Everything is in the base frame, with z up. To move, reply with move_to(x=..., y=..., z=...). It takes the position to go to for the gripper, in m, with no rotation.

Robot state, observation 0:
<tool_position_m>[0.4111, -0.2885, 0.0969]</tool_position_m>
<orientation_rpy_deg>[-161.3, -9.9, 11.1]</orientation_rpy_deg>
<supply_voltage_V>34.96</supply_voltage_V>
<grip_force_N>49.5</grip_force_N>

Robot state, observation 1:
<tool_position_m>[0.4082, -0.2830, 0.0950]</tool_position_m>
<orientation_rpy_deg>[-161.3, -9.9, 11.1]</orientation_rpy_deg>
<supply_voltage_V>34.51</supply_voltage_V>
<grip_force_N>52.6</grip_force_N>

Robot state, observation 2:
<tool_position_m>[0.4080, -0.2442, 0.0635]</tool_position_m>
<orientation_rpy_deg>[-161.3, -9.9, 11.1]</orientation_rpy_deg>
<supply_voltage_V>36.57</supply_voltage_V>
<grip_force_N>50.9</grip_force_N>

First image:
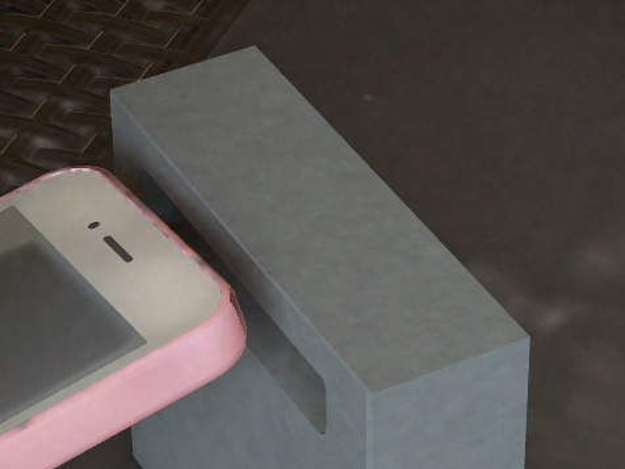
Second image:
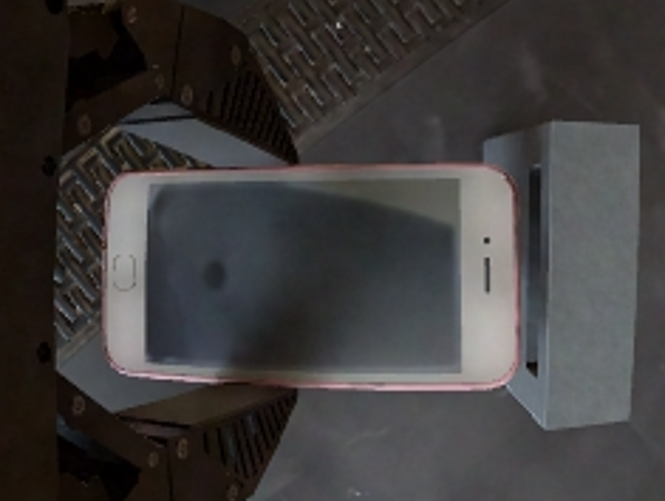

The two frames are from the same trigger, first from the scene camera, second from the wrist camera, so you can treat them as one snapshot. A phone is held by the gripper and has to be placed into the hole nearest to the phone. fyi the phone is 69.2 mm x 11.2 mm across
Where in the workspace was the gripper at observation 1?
[0.4082, -0.2830, 0.0950]

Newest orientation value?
[-161.3, -9.9, 11.1]
